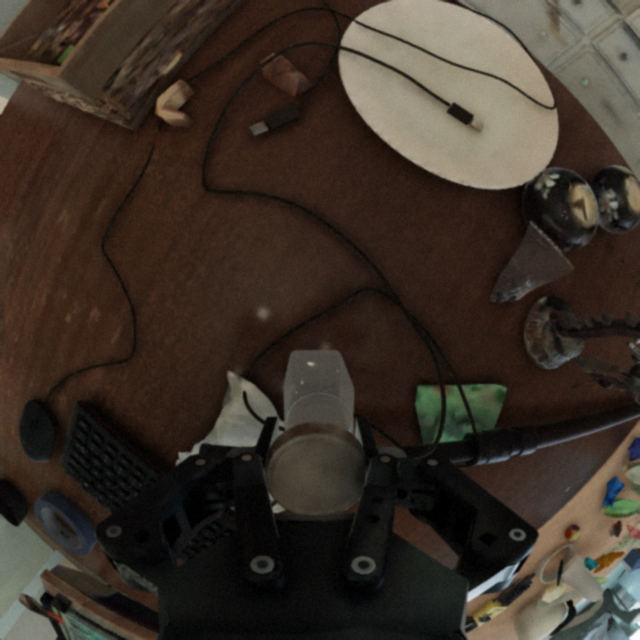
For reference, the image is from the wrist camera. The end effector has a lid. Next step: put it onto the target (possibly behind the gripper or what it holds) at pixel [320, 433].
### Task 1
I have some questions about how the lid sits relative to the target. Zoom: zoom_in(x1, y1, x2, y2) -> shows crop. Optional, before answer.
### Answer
zoom_in(210, 370, 390, 550)
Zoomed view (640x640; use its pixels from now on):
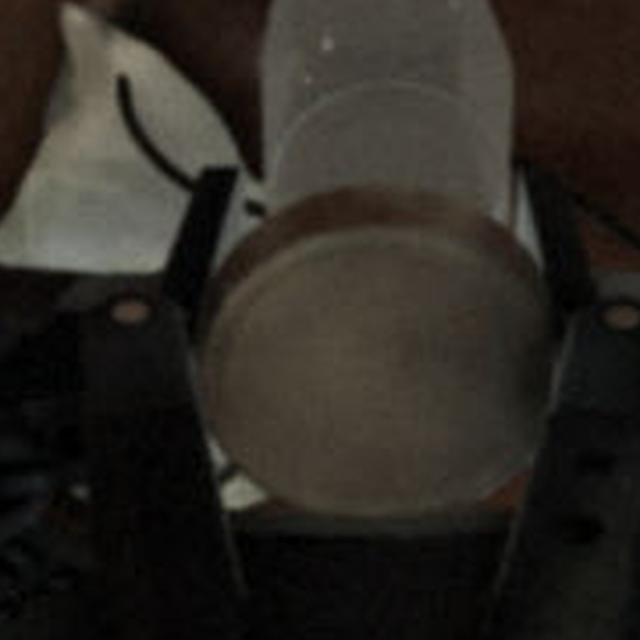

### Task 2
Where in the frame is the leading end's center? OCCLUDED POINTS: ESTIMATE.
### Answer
[378, 344]

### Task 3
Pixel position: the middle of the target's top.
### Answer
[391, 227]

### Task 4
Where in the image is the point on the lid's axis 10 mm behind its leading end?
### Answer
[378, 386]

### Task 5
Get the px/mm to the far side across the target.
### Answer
5.7

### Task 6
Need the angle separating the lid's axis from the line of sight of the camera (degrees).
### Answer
31

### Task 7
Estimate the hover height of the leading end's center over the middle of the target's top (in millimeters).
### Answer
31

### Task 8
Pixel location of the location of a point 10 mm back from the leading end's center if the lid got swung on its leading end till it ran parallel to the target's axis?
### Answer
[379, 391]

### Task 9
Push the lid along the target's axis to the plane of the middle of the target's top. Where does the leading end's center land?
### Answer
[378, 228]

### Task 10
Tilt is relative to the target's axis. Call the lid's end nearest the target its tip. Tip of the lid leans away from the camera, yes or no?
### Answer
Yes

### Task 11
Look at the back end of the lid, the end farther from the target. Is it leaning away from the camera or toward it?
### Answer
Toward it

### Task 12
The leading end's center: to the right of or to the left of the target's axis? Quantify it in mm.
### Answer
2 mm left

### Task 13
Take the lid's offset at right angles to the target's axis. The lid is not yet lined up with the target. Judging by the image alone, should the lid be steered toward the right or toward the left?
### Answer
Toward the right
